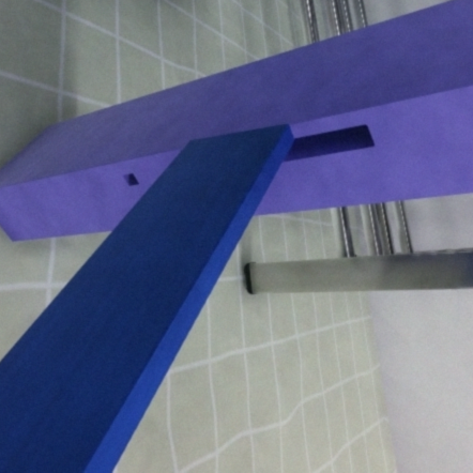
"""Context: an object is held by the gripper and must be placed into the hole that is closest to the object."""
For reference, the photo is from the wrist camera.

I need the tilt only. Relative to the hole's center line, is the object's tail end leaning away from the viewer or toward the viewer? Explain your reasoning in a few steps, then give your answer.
If it were straight, the object would be seen about 40° from end-on
It's seen about 39° from end-on
Its tail end leans 40 - 39 = 1° toward the viewer, so its leading end points away from the viewer
Answer: toward
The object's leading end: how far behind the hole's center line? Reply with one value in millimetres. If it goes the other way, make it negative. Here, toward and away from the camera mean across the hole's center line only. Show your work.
Leading end at [239, 139], hole at [315, 145]
Gap along the axis ≈ 18.0 mm
Pushed straight in, it lands at [262, 97]
Its miss has a component of 24.7 px toward the viewer
Scale that way ≈ 3.42 px/mm
Offset = 24.7 / 3.42 = 7.2 mm
Answer: -7.2
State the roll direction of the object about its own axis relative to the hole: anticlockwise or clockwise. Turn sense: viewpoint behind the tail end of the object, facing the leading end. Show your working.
Across its leading end, its midline runs from [236, 131] to [242, 147]
Matched to the hole, that would run from [235, 131] to [243, 147]
So it's rolled about 2° clockwise
Answer: clockwise
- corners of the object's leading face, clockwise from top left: [189, 139], [289, 122], [295, 140], [196, 154]
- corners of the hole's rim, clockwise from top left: [262, 144], [366, 124], [375, 146], [271, 164]
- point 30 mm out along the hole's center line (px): [287, 233]
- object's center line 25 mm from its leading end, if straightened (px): [195, 221]
